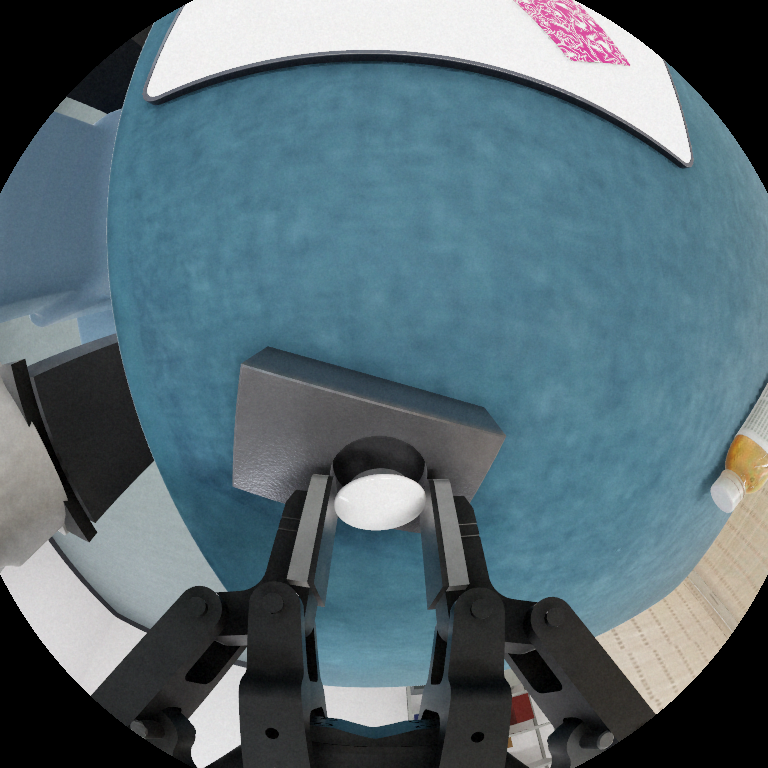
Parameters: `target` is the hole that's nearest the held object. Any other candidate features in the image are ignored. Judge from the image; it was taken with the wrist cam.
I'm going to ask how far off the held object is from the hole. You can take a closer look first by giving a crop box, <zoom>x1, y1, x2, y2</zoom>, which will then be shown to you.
<zoom>280, 380, 460, 560</zoom>
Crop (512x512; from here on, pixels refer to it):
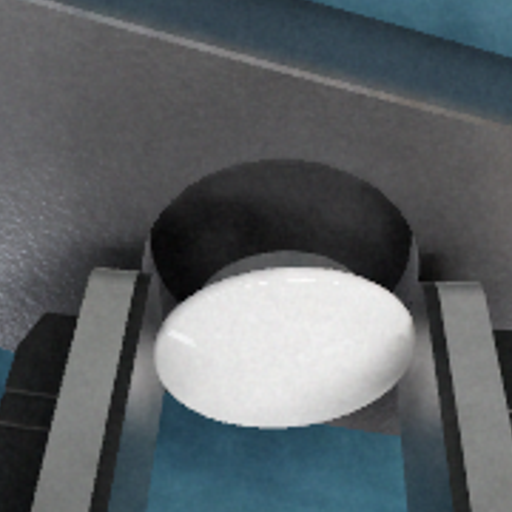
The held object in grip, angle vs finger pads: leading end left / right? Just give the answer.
Left
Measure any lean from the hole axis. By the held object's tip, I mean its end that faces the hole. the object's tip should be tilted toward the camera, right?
no
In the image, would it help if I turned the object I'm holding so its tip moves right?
Yes
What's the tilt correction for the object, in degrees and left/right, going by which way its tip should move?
4° right
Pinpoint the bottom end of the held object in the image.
[280, 307]
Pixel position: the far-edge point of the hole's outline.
[281, 375]
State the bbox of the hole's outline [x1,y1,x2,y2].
[143, 159, 418, 375]
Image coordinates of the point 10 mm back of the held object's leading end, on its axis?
[287, 377]
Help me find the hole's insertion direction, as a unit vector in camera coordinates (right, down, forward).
[-0.02, -0.34, 0.94]
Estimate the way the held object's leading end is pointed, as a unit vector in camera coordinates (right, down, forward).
[-0.09, -0.51, 0.86]
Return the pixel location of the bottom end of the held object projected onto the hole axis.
[281, 303]
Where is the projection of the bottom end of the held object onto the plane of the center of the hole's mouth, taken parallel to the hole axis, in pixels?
[280, 281]
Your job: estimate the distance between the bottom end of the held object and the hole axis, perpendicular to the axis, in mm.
0.6 mm
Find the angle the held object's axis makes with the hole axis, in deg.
12 degrees
